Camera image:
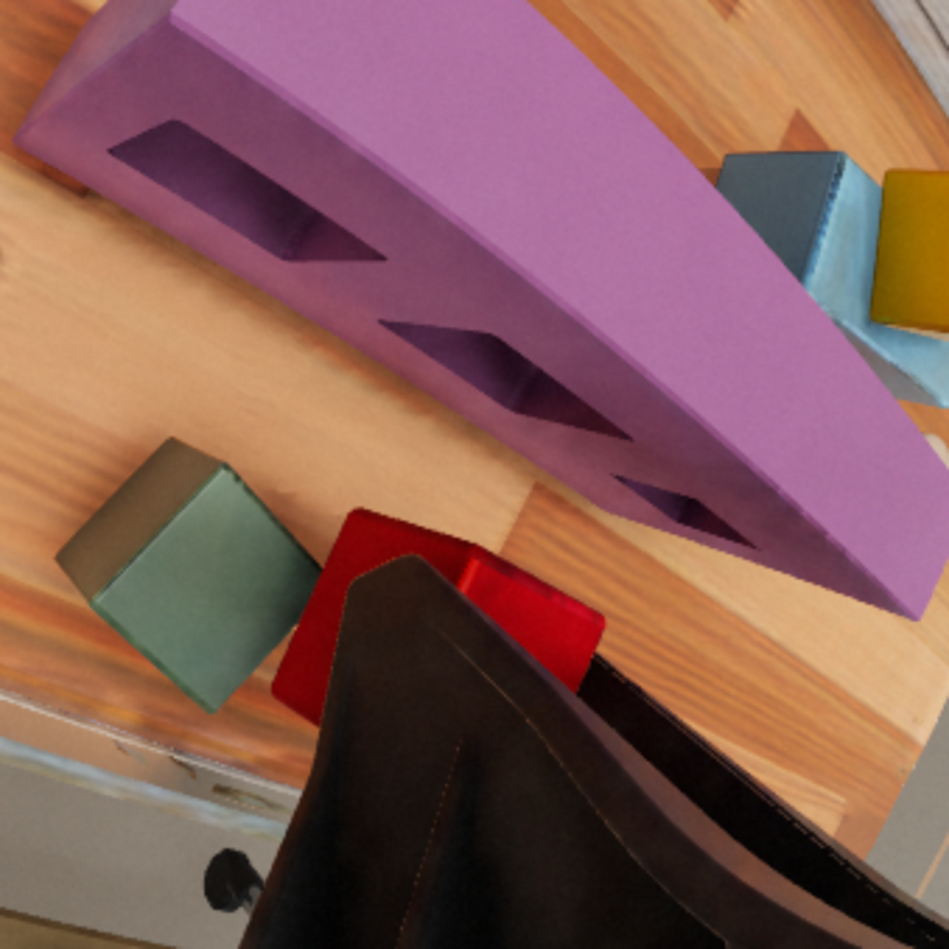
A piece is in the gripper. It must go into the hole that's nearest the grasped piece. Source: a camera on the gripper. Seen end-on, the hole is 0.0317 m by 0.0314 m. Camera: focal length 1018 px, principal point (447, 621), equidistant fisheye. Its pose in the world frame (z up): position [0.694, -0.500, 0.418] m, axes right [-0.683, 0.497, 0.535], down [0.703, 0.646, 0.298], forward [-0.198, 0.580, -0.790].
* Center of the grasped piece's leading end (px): (480, 559)
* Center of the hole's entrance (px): (503, 378)
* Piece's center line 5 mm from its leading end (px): (466, 591)
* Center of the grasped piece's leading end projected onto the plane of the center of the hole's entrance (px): (562, 398)
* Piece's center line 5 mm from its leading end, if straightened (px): (464, 591)
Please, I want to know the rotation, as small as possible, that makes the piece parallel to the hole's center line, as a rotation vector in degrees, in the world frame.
[-1, 4, -1]
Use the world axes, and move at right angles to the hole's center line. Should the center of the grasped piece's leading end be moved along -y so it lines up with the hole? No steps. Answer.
Yes
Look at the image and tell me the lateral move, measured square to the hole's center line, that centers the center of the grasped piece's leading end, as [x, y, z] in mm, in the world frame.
[1.4, -3.5, -10.3]
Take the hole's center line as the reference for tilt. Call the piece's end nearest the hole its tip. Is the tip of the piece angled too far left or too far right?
Too far left
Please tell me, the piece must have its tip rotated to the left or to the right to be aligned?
To the right.
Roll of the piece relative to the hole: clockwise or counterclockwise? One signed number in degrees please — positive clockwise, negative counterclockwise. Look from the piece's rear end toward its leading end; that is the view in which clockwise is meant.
3
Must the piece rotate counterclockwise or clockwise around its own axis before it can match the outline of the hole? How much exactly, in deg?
3 deg counterclockwise
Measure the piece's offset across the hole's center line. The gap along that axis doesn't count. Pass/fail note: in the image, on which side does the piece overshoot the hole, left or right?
Right
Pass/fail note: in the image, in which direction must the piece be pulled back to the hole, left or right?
Left
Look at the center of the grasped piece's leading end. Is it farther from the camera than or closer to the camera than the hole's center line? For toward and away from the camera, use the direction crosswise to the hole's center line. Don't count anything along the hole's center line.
Closer
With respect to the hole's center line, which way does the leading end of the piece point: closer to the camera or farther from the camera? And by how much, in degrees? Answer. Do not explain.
3 deg farther
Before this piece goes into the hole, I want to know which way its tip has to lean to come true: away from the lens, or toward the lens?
Toward the lens
